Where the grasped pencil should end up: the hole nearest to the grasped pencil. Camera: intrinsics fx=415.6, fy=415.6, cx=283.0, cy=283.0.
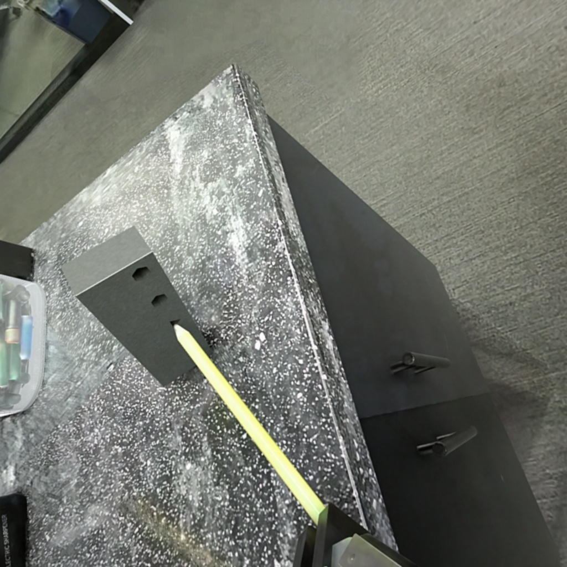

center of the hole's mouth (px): x=159, y=300
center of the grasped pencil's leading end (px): x=175, y=325
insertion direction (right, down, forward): [-0.58, -0.62, 0.53]
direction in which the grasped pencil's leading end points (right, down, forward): [-0.62, -0.59, 0.52]
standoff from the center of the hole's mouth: 20.4 mm
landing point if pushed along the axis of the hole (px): x=160, y=302
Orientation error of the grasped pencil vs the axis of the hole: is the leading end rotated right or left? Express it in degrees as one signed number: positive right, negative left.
-3
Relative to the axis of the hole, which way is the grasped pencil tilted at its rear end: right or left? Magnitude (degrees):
right, 3°
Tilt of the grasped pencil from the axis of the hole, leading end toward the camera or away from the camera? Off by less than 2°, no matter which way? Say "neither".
neither
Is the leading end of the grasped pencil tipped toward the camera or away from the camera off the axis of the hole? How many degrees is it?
0°
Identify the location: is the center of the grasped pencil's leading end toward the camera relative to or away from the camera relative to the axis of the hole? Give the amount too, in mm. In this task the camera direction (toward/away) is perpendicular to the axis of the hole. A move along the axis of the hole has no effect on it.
away, 2.1 mm
